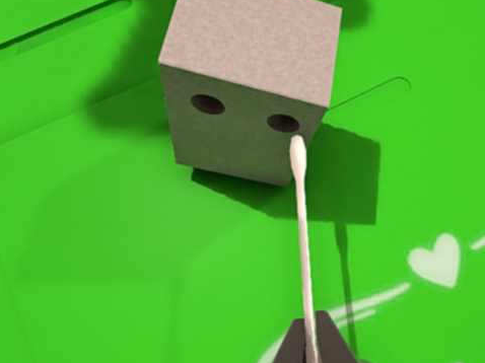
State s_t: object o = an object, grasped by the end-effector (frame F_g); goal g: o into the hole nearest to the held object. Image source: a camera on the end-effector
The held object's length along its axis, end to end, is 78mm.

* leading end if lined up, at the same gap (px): (282, 127)
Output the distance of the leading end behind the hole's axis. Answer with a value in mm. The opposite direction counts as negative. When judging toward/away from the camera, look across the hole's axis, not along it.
2.6
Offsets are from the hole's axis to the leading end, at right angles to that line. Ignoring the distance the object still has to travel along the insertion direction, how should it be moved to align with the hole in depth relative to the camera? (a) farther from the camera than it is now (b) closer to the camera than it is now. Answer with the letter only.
b
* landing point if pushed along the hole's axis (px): (297, 130)
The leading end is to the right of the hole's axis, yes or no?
yes
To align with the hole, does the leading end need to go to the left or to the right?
left
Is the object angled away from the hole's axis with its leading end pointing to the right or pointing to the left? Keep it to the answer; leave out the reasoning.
left
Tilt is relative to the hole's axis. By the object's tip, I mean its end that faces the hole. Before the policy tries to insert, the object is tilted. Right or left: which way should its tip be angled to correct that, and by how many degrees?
Right, 11 degrees
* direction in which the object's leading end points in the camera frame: [-0.08, -0.94, 0.32]
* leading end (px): (296, 135)
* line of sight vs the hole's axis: 59 degrees
